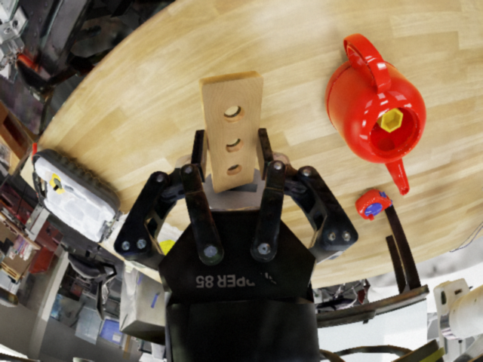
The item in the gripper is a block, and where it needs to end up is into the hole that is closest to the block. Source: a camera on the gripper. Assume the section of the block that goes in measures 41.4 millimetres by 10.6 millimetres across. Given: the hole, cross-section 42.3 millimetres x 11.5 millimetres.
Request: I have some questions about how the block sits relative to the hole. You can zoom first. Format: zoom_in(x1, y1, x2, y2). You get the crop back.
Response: zoom_in(80, 10, 310, 240)
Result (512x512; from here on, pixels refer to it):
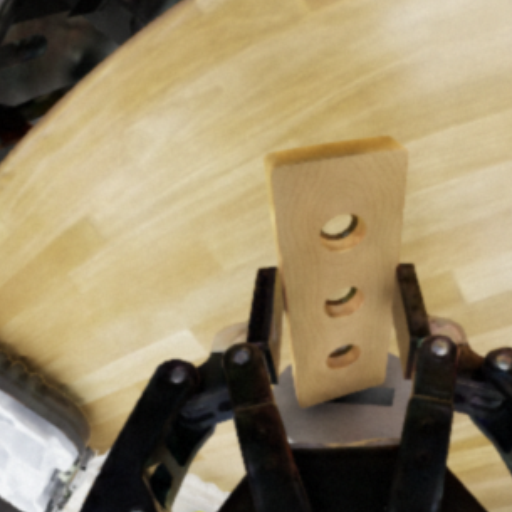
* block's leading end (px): (341, 388)
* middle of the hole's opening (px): (348, 394)
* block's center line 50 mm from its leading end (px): (340, 309)
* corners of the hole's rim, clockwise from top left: (305, 382), (394, 388), (394, 406), (301, 400)
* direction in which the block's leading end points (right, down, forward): [-0.02, 0.60, 0.80]
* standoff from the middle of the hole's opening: 4.2 mm
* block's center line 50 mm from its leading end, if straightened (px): (339, 297)
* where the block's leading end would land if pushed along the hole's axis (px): (341, 395)
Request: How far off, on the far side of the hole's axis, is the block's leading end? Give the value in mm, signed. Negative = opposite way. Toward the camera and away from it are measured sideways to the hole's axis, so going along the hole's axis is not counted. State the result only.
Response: -0.5
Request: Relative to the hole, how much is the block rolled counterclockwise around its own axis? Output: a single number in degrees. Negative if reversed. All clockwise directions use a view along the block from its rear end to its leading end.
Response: 27
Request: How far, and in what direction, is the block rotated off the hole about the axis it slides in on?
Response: 27 degrees counterclockwise
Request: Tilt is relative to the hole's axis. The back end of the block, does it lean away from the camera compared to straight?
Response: No
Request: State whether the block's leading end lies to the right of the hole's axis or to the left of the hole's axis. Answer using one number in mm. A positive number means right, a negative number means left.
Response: -3.1
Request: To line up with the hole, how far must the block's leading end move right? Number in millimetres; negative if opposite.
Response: 3.1
